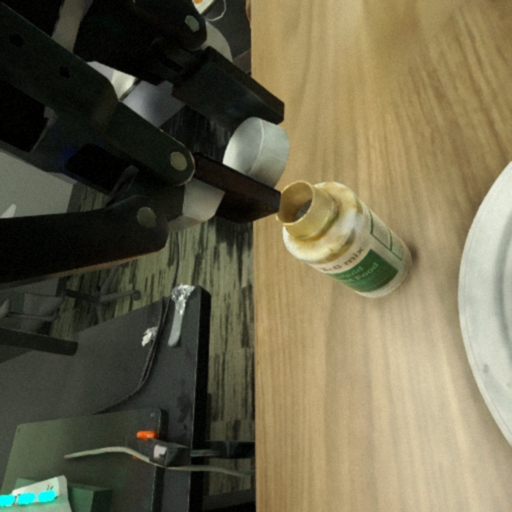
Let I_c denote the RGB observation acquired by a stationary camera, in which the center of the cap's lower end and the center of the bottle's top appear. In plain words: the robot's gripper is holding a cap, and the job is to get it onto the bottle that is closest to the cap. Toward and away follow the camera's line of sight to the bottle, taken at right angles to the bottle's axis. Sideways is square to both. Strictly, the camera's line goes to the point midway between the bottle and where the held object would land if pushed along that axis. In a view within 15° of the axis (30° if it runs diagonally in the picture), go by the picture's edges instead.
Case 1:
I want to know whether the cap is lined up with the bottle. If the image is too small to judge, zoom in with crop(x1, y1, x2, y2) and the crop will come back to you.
crop(200, 90, 380, 270)
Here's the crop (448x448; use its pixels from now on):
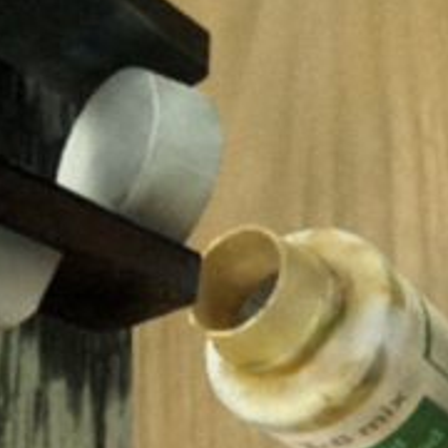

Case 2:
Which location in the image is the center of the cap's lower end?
(165, 183)

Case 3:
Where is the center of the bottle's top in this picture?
(232, 279)

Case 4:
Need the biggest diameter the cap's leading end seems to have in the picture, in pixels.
192 px

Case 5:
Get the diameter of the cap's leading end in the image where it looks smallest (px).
90 px

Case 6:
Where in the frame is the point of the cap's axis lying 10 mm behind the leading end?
(109, 159)

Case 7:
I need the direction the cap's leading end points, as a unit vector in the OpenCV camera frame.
[0.82, 0.21, 0.53]

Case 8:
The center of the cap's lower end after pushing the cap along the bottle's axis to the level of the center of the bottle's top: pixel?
(281, 274)

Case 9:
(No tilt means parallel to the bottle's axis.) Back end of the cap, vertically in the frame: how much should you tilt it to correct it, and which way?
13°, up

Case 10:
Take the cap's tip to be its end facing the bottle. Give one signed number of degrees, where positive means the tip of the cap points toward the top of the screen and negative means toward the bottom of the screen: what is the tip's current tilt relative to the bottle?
13

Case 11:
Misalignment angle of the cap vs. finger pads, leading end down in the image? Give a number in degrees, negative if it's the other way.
1

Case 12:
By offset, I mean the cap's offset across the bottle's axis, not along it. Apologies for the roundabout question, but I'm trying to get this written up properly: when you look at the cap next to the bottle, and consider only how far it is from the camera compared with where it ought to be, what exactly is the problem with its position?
It's too close to the camera

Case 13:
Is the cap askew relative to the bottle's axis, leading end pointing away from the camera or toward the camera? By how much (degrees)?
Toward, 8 degrees

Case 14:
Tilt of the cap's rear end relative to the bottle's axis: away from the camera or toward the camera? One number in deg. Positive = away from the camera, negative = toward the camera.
8
